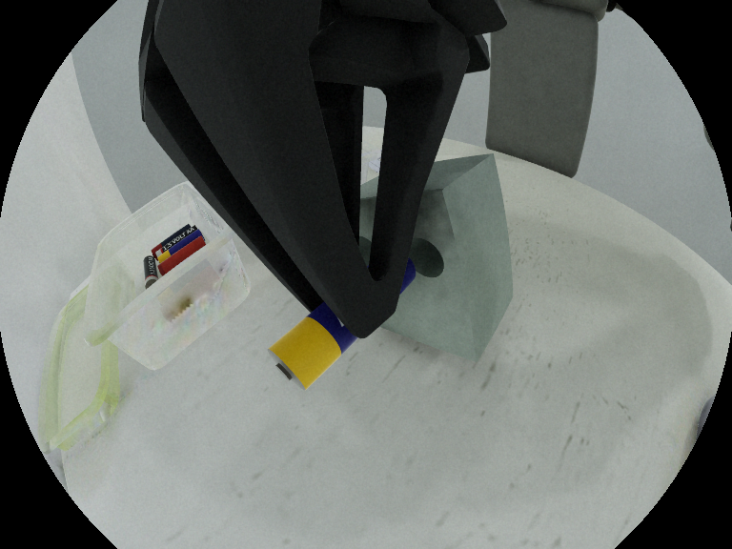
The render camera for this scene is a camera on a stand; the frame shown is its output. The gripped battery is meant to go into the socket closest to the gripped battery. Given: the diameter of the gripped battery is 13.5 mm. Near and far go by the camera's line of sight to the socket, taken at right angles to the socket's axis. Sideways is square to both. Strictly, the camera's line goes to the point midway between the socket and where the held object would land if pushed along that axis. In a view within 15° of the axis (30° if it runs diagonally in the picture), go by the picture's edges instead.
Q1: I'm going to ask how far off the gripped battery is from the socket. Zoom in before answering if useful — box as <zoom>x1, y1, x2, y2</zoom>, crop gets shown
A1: <zoom>240, 150, 490, 400</zoom>
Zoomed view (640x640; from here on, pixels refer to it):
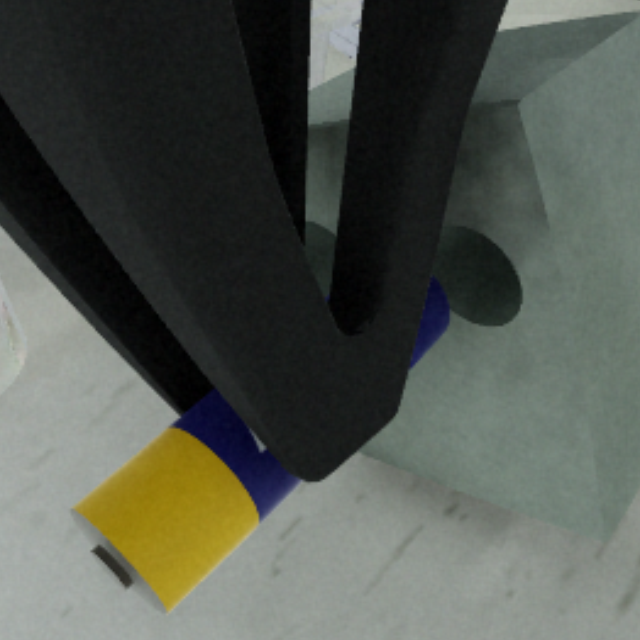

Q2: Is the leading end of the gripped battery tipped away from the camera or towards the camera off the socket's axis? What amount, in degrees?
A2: Away, 6°

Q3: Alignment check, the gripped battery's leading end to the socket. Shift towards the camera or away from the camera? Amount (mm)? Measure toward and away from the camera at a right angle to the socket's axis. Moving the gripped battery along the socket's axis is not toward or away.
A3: Towards, 7.9 mm

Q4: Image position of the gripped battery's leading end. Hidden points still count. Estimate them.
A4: (406, 297)

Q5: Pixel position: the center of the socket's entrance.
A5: (470, 277)

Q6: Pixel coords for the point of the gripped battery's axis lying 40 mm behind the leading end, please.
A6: (178, 507)

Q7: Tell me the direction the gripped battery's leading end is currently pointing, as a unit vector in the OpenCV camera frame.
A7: [0.62, -0.53, 0.57]

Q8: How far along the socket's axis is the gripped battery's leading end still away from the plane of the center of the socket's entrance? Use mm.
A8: 3.4 mm

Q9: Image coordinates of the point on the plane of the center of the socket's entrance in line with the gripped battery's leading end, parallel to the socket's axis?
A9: (421, 283)
